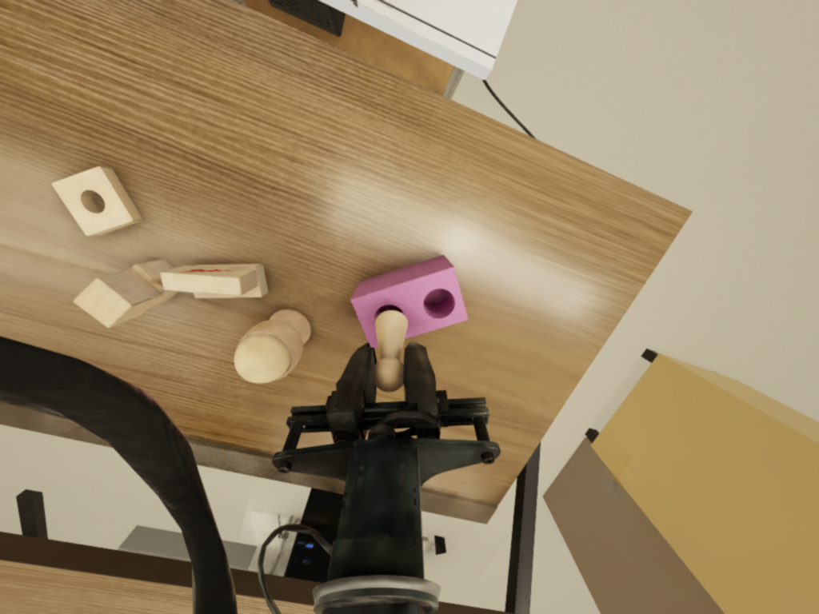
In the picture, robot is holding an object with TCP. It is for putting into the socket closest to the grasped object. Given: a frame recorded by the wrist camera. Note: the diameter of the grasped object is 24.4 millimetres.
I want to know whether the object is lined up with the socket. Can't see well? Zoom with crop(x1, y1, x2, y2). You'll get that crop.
crop(290, 280, 450, 440)
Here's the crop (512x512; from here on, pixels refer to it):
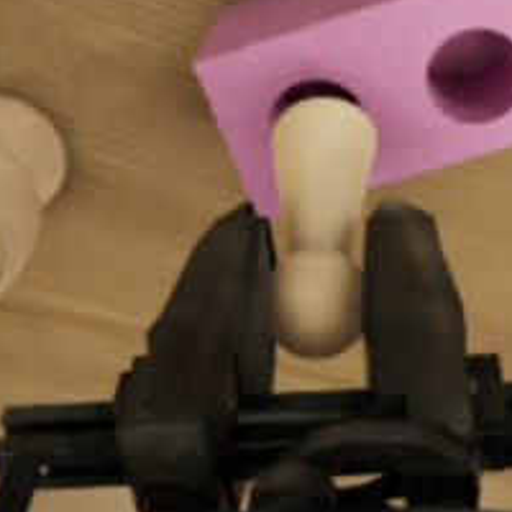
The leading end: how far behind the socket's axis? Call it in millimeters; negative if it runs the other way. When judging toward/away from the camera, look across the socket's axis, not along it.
-4
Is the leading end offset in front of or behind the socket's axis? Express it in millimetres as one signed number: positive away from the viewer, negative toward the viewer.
-4
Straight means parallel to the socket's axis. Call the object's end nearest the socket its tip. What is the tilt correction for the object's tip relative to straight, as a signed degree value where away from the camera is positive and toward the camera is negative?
+14°
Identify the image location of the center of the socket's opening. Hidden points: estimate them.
[317, 126]
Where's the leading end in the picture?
[324, 139]
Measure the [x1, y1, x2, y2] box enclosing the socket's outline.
[267, 79, 367, 172]
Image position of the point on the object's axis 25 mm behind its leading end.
[321, 211]
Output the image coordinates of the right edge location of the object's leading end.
[376, 143]
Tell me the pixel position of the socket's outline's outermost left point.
[267, 123]
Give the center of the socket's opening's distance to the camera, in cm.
22.3 cm
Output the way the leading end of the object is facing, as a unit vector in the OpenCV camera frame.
[-0.03, -0.56, 0.83]
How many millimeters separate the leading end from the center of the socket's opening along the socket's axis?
16 mm
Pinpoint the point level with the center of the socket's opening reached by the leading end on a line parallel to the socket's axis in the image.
[326, 113]
